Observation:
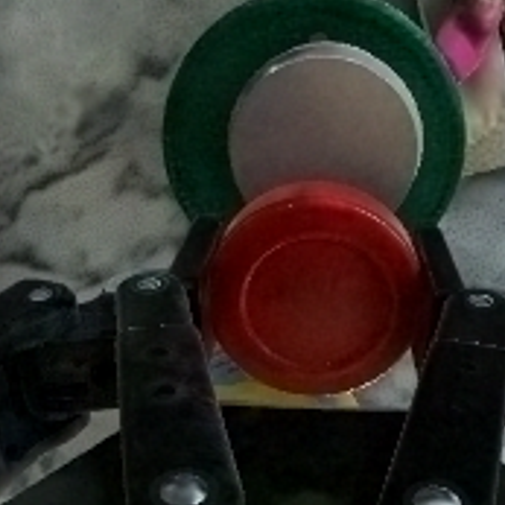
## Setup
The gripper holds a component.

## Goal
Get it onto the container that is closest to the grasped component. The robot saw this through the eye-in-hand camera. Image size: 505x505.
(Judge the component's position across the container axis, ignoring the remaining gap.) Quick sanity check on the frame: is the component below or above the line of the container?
Below
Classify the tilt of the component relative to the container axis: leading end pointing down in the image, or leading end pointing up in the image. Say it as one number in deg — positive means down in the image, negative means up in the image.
-4.6
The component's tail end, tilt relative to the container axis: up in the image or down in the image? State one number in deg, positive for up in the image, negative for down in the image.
-4.6
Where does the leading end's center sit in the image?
[315, 278]
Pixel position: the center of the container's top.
[324, 151]
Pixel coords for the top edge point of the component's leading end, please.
[315, 180]
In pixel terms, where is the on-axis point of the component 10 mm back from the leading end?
[314, 298]
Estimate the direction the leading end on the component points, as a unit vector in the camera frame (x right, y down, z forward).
[0.00, -0.39, 0.92]
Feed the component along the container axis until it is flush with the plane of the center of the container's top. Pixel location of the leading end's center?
[316, 275]
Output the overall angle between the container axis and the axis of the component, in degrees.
4.6°
